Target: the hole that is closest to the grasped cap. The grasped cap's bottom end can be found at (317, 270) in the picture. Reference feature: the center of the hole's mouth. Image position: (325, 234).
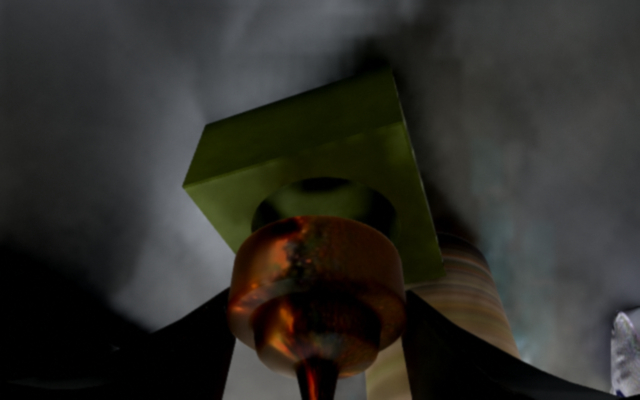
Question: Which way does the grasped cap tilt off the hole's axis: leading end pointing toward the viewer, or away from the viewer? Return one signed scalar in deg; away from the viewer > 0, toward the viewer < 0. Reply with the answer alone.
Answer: -2
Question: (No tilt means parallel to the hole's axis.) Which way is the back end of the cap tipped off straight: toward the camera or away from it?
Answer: The back end is tipped away from the camera.
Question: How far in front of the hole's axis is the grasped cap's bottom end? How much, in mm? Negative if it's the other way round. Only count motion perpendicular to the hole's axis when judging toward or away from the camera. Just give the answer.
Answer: 6.0
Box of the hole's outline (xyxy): [251, 177, 400, 278]
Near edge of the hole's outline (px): (327, 177)
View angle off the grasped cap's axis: 54°
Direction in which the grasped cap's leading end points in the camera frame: [0.01, -0.71, 0.71]
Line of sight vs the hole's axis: 48°
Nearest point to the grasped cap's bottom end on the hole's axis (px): (325, 280)
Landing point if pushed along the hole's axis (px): (318, 223)
